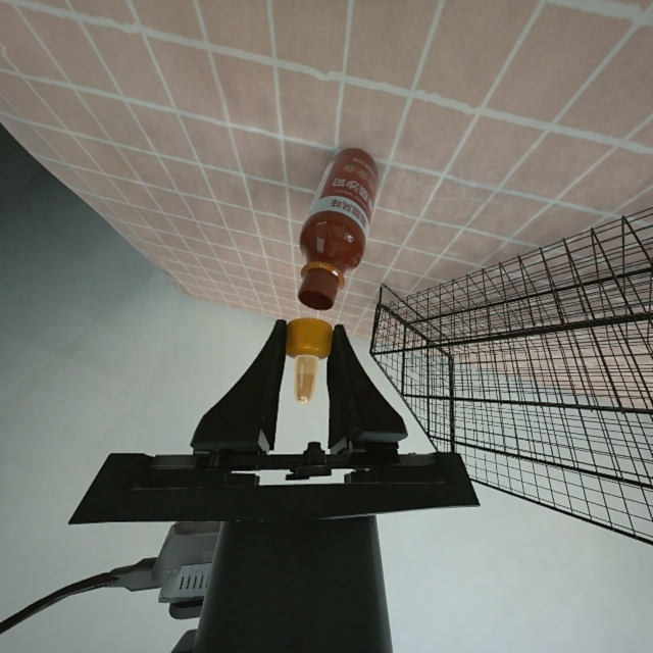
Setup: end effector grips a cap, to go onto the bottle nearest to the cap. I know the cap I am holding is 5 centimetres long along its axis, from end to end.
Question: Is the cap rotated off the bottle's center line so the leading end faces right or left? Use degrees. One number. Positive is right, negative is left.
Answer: -12
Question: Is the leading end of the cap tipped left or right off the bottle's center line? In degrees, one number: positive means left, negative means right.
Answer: 12
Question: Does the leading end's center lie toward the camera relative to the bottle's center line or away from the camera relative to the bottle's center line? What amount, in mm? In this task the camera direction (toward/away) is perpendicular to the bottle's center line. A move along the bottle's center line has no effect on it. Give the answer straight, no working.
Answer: away, 16.0 mm
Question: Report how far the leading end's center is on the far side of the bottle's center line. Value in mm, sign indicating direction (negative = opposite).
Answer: 16.0
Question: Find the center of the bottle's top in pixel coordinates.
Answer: [315, 300]
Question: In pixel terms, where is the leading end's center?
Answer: [309, 327]
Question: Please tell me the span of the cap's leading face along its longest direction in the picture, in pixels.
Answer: 46 px
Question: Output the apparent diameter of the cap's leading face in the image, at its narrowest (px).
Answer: 19 px
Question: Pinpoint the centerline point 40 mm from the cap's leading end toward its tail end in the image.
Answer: [305, 387]
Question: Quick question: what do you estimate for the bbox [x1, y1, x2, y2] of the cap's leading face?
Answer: [286, 317, 332, 336]
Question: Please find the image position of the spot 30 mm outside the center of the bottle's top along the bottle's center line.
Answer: [302, 342]
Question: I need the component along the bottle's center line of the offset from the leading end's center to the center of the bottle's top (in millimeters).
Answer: 12.7 mm
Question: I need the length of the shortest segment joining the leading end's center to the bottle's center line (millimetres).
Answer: 16.1 mm
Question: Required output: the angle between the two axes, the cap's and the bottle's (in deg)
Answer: 12°
